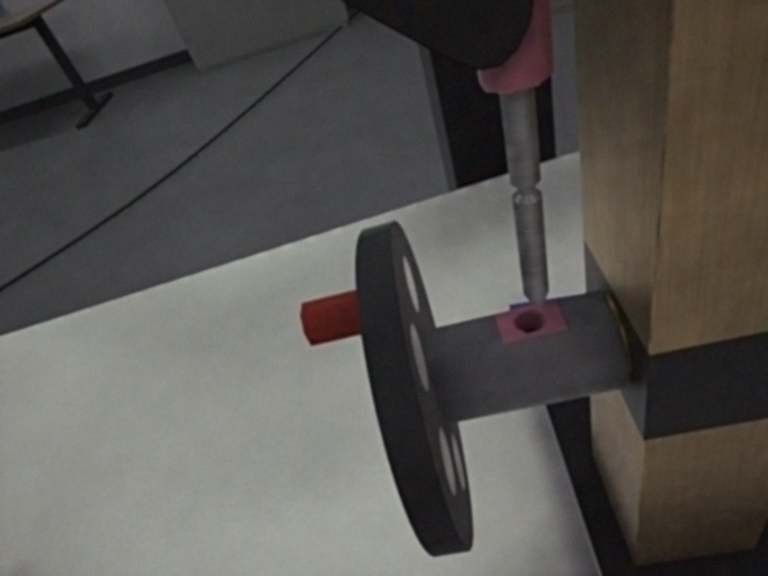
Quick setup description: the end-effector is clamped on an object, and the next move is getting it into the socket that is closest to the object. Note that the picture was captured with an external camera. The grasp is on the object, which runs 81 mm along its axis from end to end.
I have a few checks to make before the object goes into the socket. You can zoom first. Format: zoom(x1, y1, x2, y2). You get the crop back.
zoom(430, 200, 600, 370)
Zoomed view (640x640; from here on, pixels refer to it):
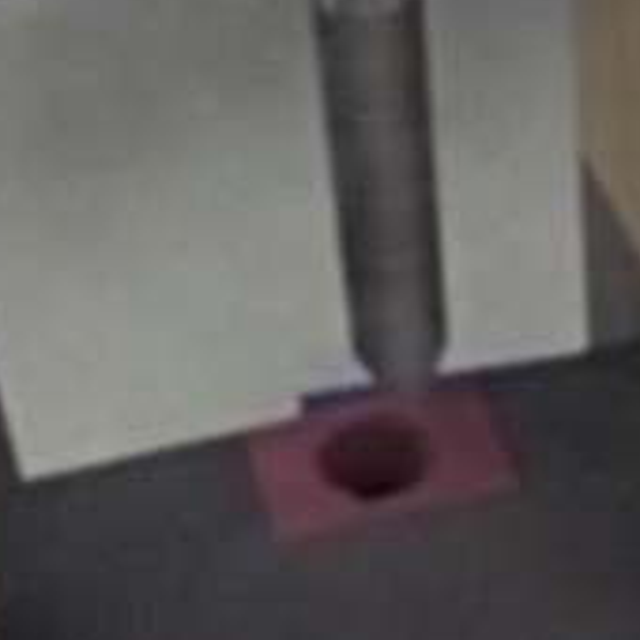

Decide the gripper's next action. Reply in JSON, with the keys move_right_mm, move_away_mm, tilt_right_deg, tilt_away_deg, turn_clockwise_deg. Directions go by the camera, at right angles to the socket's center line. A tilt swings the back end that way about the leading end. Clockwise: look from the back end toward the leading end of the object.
{"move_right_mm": -2.4, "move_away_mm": 2.7, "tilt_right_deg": -1, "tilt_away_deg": 0, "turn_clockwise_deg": 0}

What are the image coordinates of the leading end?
[403, 380]

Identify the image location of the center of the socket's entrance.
[375, 455]

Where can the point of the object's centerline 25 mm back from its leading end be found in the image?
[372, 65]

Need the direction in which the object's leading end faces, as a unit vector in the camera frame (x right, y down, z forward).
[0.25, 0.73, 0.64]

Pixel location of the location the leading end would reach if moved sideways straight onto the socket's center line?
[361, 357]

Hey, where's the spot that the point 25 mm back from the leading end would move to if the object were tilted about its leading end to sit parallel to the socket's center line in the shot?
[363, 65]

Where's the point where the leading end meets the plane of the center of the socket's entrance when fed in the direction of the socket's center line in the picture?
[415, 480]

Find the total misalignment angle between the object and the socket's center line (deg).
1 degree
